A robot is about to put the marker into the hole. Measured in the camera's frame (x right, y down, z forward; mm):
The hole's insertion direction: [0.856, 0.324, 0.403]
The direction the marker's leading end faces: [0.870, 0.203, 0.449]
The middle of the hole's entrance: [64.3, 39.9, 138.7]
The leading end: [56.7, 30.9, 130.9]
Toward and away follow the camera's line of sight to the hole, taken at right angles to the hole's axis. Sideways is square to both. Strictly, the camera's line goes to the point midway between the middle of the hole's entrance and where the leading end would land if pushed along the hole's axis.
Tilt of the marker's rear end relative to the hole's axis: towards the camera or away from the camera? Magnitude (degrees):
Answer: 2° towards
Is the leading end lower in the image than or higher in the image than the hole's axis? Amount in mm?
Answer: 5.3 mm higher
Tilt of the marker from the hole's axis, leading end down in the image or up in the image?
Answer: Up
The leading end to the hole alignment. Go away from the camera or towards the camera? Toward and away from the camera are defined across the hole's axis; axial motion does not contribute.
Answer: Away
